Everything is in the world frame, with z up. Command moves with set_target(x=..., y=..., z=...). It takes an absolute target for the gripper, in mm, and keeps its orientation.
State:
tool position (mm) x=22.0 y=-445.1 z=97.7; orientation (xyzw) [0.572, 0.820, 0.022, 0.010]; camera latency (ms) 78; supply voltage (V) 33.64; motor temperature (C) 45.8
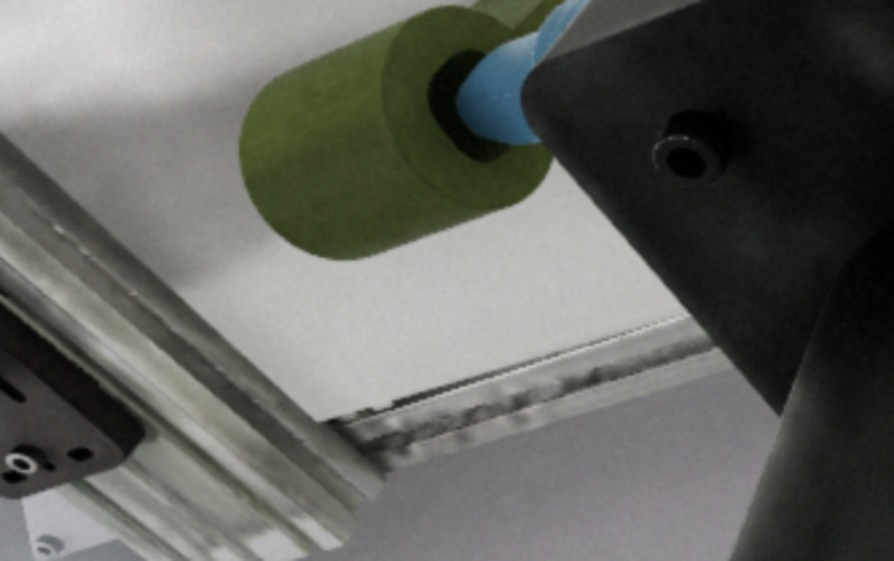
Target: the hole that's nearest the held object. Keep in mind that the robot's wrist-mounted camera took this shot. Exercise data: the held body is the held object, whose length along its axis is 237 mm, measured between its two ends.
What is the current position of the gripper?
x=22.0 y=-445.1 z=97.7
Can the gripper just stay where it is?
set_target(x=22.0, y=-445.1, z=97.7)
